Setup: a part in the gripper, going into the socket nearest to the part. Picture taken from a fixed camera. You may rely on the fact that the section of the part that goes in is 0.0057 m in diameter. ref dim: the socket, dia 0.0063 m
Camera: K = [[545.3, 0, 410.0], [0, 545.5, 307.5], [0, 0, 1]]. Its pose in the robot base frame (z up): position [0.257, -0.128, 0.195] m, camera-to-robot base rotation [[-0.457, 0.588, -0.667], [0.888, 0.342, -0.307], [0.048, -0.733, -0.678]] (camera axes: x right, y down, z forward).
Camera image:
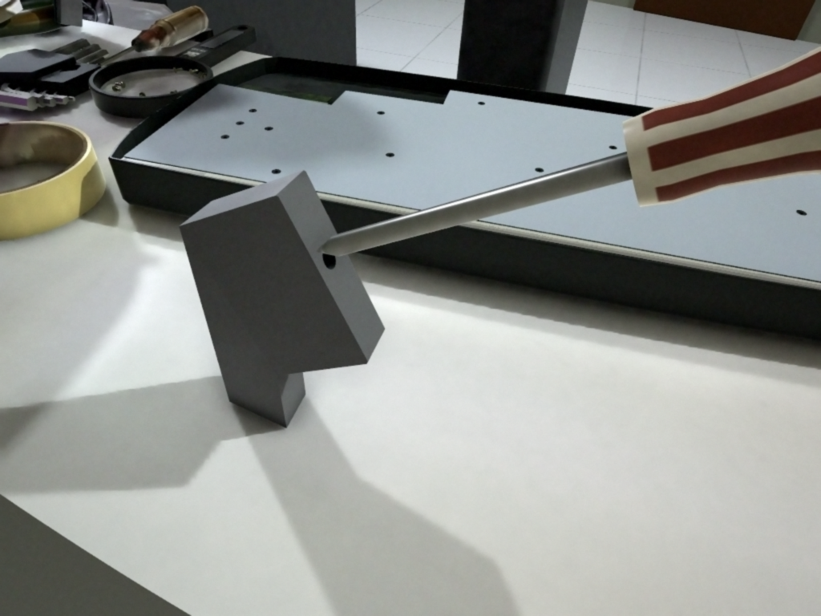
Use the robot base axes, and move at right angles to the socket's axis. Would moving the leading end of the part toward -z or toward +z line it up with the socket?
-z
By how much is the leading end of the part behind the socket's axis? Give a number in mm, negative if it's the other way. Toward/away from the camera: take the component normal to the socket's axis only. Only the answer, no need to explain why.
-8.9
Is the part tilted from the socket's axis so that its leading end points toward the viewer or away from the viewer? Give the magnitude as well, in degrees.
Away, 1 degree
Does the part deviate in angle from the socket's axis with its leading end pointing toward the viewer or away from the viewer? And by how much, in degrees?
Away, 1 degree
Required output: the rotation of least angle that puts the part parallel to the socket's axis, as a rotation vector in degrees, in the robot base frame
[-1, 0, 0]
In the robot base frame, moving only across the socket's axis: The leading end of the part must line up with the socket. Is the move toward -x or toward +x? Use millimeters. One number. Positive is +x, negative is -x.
-7.1
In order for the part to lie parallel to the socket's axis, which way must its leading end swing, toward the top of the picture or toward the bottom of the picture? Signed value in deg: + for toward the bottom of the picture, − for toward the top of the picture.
-1
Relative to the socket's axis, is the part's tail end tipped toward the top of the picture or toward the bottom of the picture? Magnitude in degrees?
Up, 1 degree
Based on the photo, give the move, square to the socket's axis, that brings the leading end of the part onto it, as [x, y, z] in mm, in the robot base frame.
[-7.1, 1.4, -5.9]
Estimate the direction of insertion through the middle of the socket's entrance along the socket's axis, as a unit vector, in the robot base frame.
[0.20, -0.87, -0.45]
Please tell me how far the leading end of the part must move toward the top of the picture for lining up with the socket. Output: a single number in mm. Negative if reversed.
-2.7
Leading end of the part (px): (314, 251)
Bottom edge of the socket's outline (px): (332, 269)
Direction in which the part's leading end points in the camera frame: [-0.87, 0.17, 0.46]
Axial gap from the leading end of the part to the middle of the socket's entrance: 2.0 mm
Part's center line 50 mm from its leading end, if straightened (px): (495, 206)
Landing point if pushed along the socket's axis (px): (308, 253)
